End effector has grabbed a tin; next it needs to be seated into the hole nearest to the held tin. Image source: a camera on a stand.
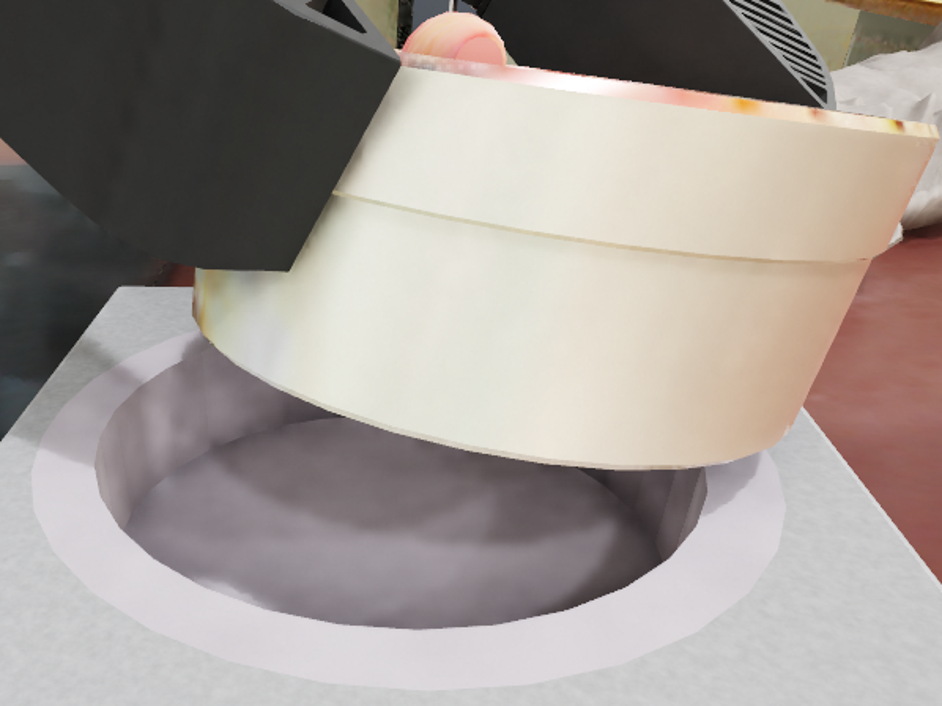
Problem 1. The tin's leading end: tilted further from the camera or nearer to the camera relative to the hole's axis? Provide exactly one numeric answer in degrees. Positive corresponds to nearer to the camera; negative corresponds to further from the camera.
7.1
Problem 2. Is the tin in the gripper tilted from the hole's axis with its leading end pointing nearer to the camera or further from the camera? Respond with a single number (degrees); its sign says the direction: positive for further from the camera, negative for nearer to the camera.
-7.1
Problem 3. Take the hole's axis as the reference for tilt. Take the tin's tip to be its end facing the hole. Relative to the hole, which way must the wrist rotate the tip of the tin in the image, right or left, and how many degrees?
Right, 7.9 degrees
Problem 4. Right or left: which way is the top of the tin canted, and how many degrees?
Right, 7.9 degrees
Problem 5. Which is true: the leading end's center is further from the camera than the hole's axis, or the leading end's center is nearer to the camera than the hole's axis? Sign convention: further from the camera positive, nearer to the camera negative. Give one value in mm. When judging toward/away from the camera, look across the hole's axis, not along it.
10.2
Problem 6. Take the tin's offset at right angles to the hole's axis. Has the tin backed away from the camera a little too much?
Yes
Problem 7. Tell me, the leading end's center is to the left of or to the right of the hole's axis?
right
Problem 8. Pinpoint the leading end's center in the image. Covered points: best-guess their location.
[475, 343]
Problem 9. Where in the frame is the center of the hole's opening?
[386, 433]
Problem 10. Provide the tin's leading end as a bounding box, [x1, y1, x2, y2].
[191, 267, 787, 474]
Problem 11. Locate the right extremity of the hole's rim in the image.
[701, 453]
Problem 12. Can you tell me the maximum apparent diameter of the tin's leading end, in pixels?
607
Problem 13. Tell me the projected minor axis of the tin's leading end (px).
172
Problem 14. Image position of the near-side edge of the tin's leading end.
[488, 458]
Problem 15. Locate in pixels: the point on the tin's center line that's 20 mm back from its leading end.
[516, 186]
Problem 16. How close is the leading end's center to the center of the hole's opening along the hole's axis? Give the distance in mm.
8.9 mm
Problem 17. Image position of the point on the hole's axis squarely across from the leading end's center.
[390, 372]
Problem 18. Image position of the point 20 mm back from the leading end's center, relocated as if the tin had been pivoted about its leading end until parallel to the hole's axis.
[493, 188]
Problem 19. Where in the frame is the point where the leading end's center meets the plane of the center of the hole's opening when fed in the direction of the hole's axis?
[468, 403]
